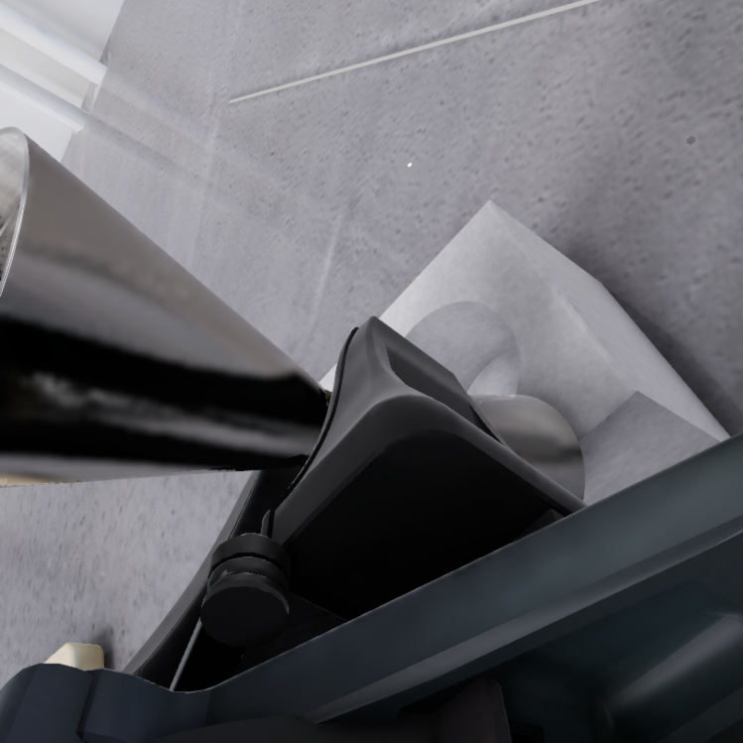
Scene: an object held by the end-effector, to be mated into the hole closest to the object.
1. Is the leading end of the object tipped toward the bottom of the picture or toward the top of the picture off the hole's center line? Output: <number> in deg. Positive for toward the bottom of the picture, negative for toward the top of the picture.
-1
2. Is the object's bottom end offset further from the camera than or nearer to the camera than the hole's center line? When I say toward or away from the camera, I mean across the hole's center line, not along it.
nearer
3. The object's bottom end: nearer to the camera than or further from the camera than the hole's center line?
nearer
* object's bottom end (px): (499, 489)
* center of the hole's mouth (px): (444, 385)
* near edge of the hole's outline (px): (510, 409)
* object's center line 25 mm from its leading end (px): (420, 463)
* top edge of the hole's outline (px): (479, 302)
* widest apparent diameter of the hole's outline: 181 px
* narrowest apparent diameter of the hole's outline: 129 px
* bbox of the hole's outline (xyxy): [379, 301, 519, 473]
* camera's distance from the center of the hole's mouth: 19.7 cm
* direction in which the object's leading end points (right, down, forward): [0.70, 0.30, 0.65]
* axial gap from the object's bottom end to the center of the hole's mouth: 2.6 mm
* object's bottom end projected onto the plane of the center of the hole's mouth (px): (506, 491)
